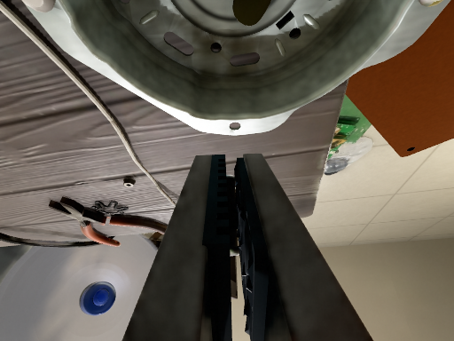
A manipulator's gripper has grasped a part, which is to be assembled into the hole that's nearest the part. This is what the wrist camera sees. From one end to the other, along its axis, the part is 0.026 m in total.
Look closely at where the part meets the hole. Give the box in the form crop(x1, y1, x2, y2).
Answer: crop(120, 80, 310, 270)
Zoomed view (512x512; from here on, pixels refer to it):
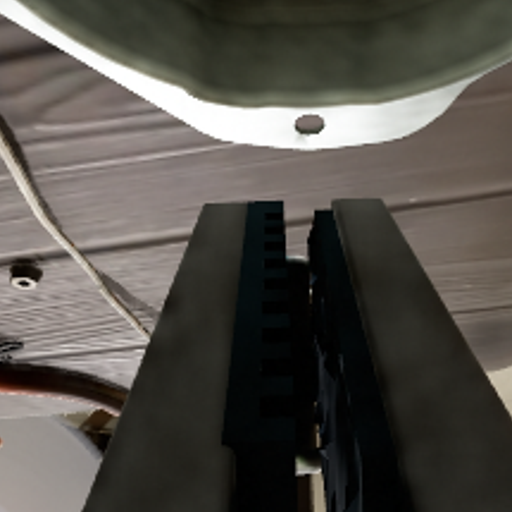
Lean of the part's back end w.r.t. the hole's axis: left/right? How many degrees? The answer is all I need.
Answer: 0°
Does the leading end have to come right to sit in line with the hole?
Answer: Yes
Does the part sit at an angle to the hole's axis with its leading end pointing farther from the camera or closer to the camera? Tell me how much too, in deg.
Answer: Closer, 15°
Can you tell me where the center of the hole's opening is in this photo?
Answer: [309, 124]
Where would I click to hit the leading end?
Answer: [293, 258]
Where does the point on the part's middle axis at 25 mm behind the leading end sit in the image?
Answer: [300, 463]
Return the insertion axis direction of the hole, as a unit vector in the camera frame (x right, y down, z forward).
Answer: [-0.03, -0.85, 0.52]
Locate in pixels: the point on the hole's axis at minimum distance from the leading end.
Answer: [317, 255]
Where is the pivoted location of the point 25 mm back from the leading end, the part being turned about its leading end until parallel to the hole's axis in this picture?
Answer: [300, 457]
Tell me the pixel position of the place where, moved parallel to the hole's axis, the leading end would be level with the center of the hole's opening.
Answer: [288, 128]
